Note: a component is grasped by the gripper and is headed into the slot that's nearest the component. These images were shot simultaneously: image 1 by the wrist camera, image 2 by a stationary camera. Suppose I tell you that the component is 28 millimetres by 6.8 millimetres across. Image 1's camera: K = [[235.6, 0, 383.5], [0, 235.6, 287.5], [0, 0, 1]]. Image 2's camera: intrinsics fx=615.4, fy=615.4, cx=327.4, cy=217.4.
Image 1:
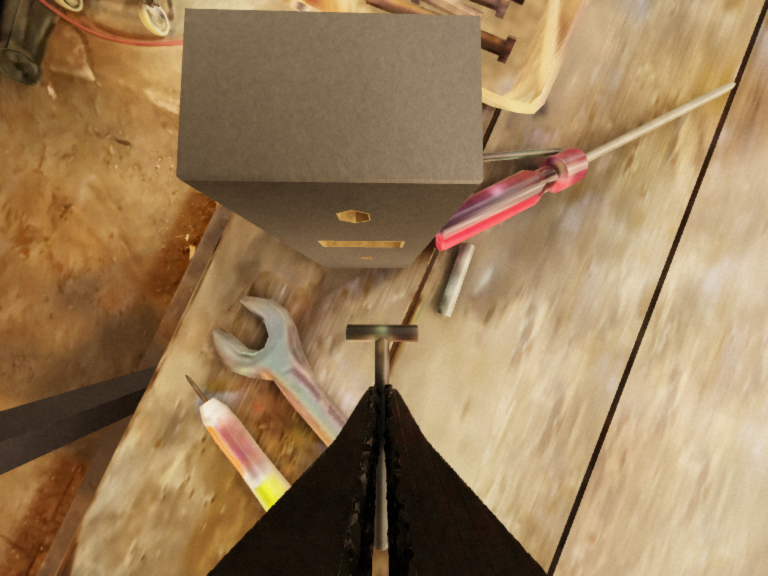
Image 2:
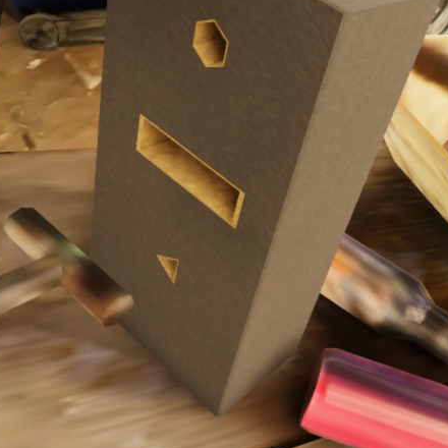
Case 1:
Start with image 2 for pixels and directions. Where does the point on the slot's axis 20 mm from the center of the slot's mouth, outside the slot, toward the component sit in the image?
(111, 201)

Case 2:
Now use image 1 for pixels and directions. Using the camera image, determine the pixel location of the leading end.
(382, 324)

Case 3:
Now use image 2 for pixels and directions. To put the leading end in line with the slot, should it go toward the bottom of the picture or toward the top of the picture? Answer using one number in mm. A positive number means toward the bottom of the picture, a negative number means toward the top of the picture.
-8

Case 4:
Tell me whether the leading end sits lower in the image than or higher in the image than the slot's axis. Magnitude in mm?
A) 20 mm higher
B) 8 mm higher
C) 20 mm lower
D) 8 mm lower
D

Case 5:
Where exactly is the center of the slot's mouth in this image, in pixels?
(187, 170)

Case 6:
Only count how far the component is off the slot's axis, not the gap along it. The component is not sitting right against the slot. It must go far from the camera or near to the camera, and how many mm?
Far from the camera, by 4 mm.

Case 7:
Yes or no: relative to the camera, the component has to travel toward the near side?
No

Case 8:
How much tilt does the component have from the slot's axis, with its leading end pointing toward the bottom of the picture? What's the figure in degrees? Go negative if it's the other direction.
1

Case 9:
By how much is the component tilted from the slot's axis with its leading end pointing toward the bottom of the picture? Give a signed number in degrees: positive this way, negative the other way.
1

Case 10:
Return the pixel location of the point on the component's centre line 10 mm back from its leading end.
(32, 280)

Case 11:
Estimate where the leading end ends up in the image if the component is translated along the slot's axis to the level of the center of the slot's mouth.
(210, 197)

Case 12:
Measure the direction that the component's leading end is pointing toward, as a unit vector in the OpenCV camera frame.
[0.58, -0.34, 0.74]

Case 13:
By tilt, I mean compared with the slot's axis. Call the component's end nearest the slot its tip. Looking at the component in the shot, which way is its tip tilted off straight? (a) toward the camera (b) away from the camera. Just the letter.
b

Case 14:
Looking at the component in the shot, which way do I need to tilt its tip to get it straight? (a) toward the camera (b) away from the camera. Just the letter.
a

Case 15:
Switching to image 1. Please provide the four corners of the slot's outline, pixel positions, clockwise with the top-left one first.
(321, 241), (401, 241), (399, 247), (326, 246)

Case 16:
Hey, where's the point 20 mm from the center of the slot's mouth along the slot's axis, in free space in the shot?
(361, 294)

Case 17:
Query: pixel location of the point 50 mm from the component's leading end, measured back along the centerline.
(381, 456)

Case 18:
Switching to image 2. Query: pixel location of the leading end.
(83, 257)

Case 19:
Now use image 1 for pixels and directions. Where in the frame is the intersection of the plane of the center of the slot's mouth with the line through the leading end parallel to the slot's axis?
(382, 245)

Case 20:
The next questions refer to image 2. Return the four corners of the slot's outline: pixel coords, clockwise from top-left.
(144, 118), (239, 191), (231, 224), (140, 151)

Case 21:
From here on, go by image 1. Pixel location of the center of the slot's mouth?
(362, 244)
